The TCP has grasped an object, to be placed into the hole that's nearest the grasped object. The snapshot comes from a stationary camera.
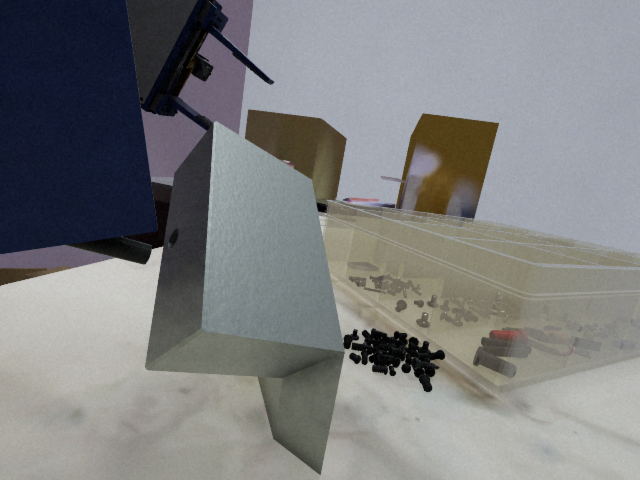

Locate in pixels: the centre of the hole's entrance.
x=173, y=238
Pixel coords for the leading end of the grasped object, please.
x=147, y=254
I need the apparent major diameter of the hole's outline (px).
23 px
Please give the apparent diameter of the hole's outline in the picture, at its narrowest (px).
7 px
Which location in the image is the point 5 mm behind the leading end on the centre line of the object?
x=124, y=248
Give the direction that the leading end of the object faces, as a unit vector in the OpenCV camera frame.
[0.70, 0.31, 0.65]
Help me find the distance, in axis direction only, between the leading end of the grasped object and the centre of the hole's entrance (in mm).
6 mm
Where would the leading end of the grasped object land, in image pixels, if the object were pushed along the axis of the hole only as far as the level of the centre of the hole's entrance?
x=171, y=261
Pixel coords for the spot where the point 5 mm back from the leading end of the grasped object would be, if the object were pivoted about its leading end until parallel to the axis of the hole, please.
x=124, y=248
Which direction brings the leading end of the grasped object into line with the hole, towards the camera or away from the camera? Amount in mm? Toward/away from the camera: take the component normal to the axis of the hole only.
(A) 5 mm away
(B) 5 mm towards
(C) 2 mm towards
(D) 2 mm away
A
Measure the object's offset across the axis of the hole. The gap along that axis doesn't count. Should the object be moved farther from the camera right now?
Yes
